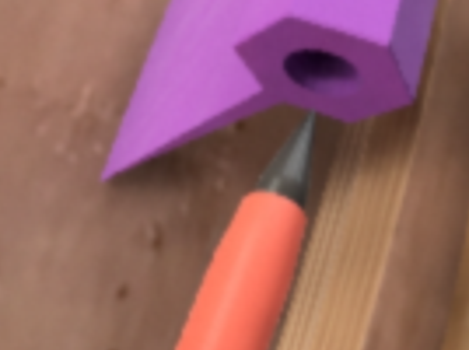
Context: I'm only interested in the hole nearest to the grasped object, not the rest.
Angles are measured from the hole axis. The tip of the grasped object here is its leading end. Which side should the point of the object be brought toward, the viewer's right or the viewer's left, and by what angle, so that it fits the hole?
The viewer's left, 4°
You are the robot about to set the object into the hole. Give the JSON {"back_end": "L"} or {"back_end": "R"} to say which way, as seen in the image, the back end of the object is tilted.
{"back_end": "L"}
